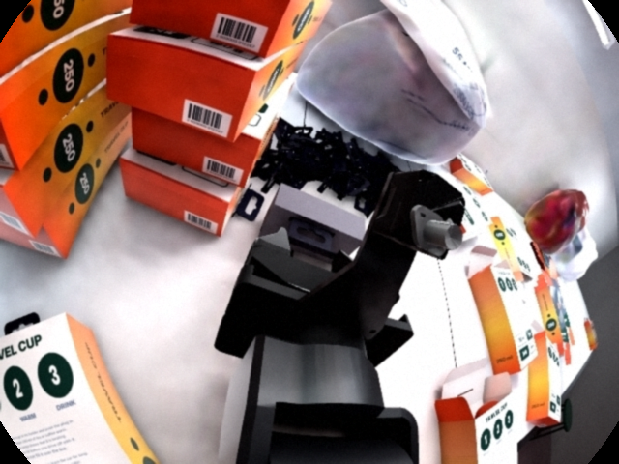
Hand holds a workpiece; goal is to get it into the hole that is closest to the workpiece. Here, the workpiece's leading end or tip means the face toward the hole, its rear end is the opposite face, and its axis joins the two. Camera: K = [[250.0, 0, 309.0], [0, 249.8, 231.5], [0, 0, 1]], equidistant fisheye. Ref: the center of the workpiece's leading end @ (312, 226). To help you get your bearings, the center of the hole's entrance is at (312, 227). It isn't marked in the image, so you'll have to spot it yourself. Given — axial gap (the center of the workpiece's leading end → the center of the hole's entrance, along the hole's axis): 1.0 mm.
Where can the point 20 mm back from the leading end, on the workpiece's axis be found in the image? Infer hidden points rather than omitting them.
(309, 243)
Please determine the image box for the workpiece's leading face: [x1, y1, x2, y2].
[293, 218, 330, 234]
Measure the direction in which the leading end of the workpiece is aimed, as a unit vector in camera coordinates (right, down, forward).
[0.13, -0.75, 0.64]
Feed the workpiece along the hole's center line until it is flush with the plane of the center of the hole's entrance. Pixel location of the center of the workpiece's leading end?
(312, 225)
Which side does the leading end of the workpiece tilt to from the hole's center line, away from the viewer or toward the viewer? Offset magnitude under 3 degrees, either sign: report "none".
none
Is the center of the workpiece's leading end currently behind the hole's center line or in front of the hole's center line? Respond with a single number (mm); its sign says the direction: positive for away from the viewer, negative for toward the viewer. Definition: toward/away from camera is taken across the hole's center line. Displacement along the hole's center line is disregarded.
-2
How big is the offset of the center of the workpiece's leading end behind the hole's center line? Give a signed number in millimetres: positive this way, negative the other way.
-2
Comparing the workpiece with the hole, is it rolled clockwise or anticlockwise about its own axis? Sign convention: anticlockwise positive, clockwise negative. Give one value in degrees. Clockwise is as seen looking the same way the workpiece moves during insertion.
0
